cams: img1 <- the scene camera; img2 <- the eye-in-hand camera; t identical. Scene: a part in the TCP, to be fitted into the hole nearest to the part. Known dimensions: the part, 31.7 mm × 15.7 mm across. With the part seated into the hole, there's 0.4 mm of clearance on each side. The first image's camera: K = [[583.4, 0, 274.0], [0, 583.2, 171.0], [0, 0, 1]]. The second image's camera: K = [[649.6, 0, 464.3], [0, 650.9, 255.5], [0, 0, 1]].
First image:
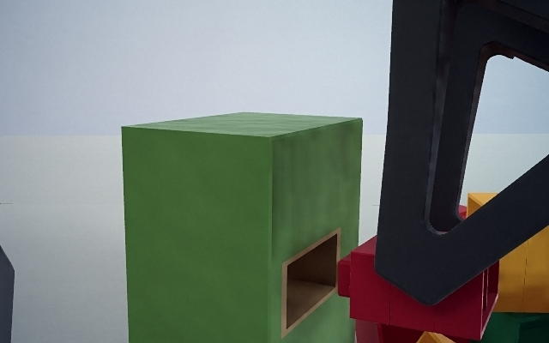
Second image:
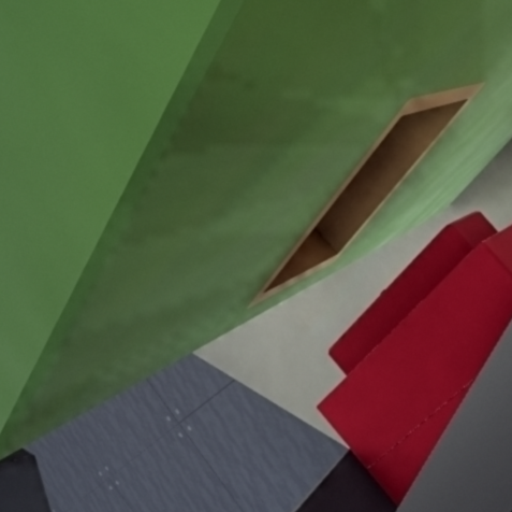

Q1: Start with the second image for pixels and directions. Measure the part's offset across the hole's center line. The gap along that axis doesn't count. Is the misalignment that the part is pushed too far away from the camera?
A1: No
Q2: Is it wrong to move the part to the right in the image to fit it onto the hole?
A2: No
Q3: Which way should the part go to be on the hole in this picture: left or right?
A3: right
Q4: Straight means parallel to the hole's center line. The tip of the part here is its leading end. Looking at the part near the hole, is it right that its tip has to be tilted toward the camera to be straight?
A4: Yes
